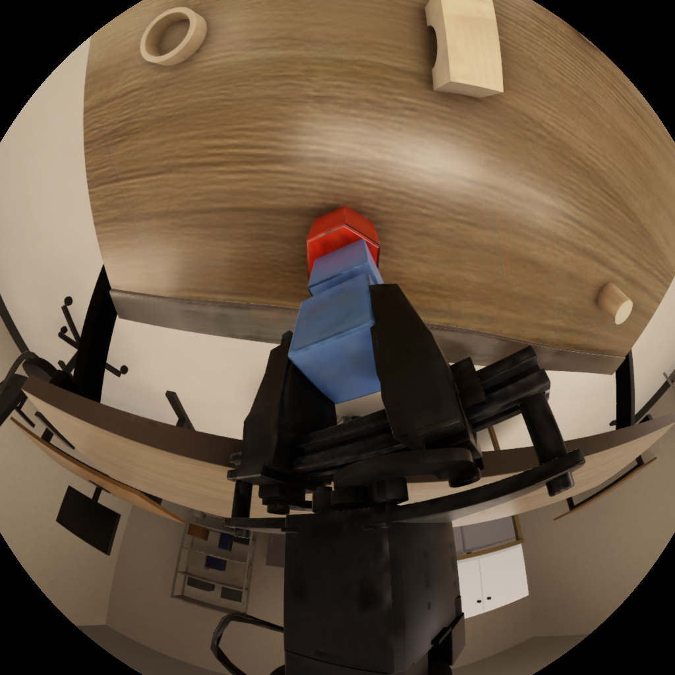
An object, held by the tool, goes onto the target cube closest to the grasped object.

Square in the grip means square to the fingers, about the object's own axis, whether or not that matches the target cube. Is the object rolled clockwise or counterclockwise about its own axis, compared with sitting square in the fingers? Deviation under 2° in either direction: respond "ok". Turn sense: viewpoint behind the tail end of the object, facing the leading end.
Clockwise

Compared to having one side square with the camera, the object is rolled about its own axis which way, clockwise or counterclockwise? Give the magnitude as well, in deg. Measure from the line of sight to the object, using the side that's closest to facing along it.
27° counterclockwise

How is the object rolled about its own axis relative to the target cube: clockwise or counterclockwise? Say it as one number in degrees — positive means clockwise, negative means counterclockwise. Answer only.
-3

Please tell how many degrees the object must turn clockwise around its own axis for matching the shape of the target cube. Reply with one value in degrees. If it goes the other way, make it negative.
+3

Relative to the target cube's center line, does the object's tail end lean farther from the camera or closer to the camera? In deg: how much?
1° farther

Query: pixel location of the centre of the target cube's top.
(351, 303)

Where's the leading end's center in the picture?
(350, 316)

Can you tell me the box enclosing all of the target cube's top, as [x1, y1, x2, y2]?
[305, 261, 393, 338]

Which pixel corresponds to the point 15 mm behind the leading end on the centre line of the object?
(349, 340)

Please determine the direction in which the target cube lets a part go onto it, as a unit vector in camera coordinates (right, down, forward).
[0.03, -0.64, 0.76]

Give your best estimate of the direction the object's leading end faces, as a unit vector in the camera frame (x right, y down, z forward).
[0.04, -0.65, 0.76]

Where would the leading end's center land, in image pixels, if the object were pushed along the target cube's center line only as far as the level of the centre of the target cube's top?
(350, 303)
